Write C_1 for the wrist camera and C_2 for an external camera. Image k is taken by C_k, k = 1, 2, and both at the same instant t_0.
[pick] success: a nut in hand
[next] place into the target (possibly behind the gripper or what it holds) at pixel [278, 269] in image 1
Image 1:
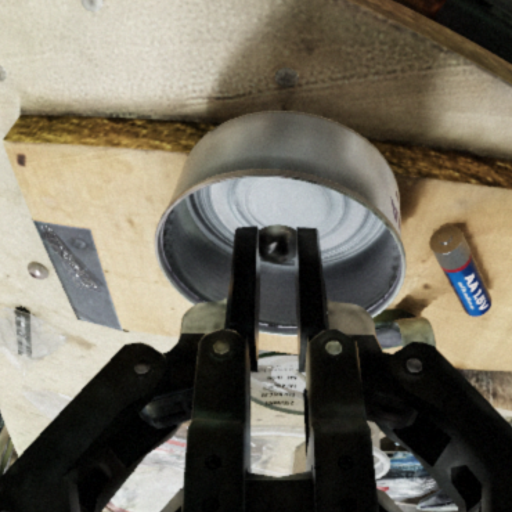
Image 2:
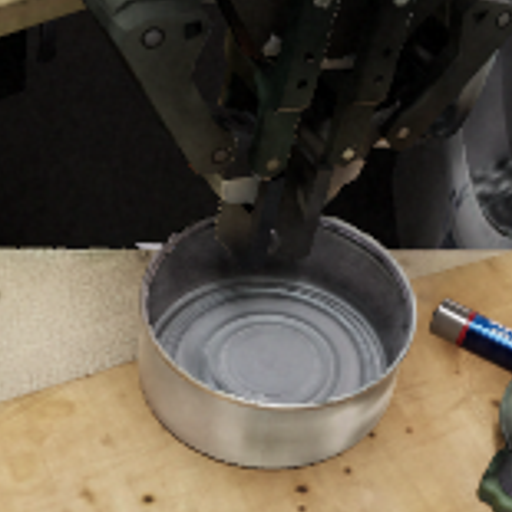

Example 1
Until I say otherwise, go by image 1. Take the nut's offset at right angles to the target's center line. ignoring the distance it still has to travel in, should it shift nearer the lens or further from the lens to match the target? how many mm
further from the lens, 21 mm
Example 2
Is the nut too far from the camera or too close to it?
Too close to the camera, by 21 mm.
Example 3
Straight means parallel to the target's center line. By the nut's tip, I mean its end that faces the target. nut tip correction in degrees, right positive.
6
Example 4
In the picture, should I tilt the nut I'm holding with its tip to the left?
No
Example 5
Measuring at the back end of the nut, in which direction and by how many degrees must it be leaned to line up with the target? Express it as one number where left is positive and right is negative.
+6°
